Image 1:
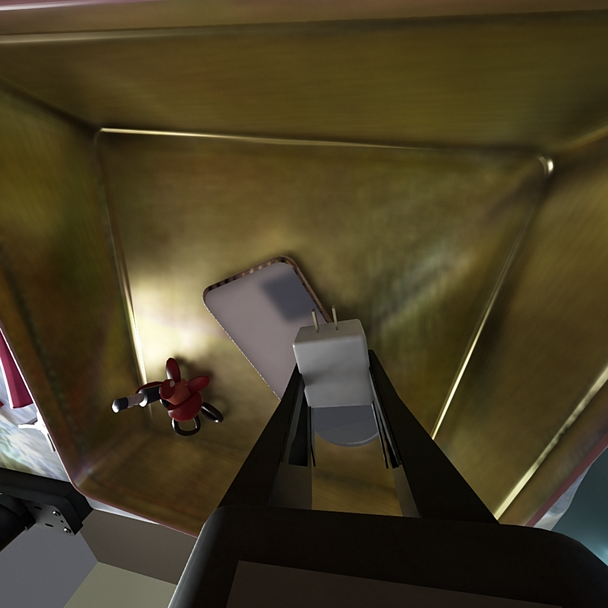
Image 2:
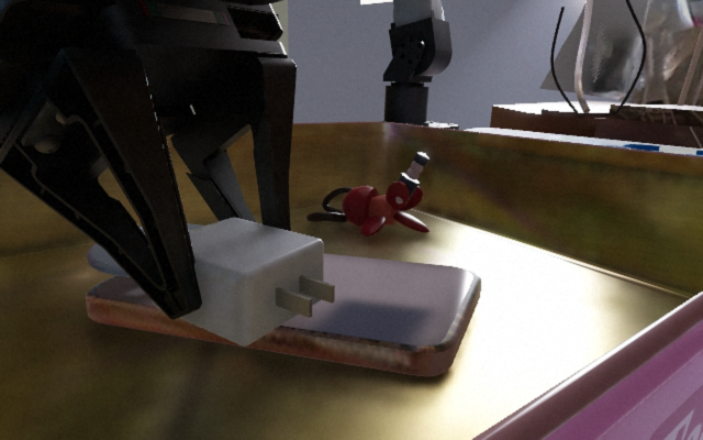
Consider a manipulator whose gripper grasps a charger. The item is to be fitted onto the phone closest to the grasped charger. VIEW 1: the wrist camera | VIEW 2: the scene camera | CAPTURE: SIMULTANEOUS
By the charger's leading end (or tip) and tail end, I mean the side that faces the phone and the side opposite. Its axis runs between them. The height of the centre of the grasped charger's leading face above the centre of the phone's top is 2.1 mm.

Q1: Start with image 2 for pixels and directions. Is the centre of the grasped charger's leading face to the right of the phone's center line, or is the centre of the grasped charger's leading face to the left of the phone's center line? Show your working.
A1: Leading end at (240, 304), phone at (296, 280)
Gap along the axis ≈ 2.1 mm
Pushed straight on, it lands at (240, 309)
Its miss has a component of 56.2 px to the left
Scale that way ≈ 2.55 px/mm
Offset = 56.2 / 2.55 = 22.0 mm
So: Left
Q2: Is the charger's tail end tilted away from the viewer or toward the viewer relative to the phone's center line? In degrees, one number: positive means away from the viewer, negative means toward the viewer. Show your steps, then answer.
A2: If it were straight, the charger would be seen about 63° from end-on
It's seen about 63° from end-on
Its tail end leans 63 - 63 = 0°
So: 0
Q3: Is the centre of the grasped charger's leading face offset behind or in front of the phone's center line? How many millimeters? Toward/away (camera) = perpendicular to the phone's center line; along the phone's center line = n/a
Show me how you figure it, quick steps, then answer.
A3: Image 2: leading end at (240, 304), phone at (296, 280)
Image 1: leading end at (334, 352), phone at (292, 355)
Let g be the gap along the axis, d the offset away from image 2's camera, and s the offset to the right in image 2
s ≈ -22.1 mm
In image 2 it looks -8.2 mm out along the axis: 0.91 g + 0.41 d + 0.02 s = -8.2
In image 1 it looks -13.1 mm out along the axis: 0.57 g + 0.8 d - 0.19 s = -13.1
Solving: g = 1.8 mm, d = -22.9 mm
So: 22.9 mm in front
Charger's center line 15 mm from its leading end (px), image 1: (334, 365)
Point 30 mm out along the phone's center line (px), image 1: (281, 382)
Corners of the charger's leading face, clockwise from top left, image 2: (151, 308), (237, 270), (325, 300), (245, 350)
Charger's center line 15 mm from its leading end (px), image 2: (238, 266)
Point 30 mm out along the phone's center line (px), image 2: (296, 212)
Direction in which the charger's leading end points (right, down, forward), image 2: [-0.02, 0.95, 0.30]
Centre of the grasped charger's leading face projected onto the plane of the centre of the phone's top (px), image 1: (334, 351)
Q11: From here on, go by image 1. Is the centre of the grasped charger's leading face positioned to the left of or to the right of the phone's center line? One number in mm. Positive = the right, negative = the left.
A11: 29.6
